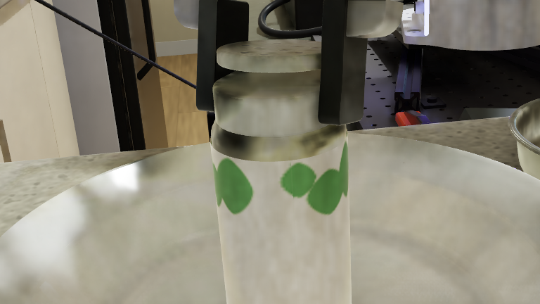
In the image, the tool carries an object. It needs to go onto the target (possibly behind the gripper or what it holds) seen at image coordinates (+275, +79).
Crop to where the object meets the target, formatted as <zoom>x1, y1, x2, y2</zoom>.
<zoom>150, 0, 380, 230</zoom>
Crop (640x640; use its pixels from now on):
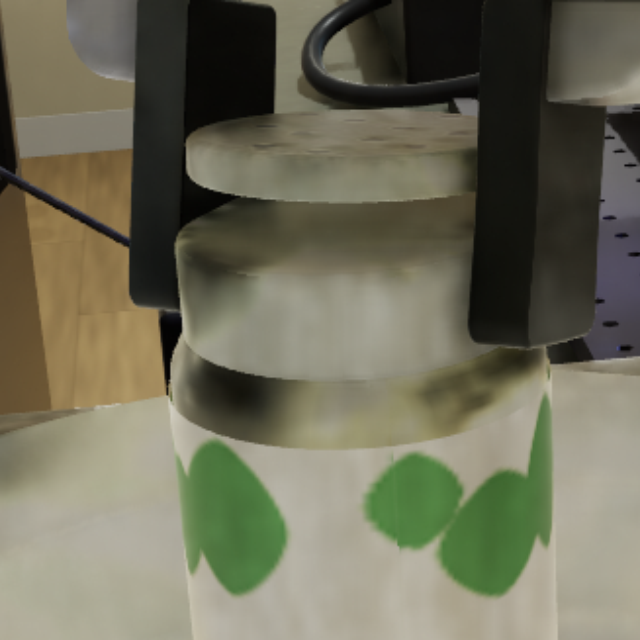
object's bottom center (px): (354, 174)
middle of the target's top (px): (349, 221)
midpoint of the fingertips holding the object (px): (360, 326)
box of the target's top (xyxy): [175, 174, 524, 276]
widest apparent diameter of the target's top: 350 px
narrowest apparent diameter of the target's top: 101 px
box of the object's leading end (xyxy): [186, 148, 521, 204]
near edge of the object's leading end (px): (357, 204)
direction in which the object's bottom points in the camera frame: [0.01, 0.96, 0.29]
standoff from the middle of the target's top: 5.1 mm
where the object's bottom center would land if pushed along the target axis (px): (357, 216)
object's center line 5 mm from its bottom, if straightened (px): (351, 131)
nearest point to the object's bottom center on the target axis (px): (346, 178)
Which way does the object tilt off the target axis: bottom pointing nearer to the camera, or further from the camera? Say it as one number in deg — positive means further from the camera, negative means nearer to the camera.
-6
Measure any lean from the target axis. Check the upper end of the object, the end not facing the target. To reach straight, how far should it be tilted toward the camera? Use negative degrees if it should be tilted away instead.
6°
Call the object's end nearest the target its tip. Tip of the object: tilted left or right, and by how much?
Left by 3°
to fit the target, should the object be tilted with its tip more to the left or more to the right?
right
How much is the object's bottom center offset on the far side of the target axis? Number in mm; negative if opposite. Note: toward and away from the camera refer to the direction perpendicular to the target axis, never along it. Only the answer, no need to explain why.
1.8
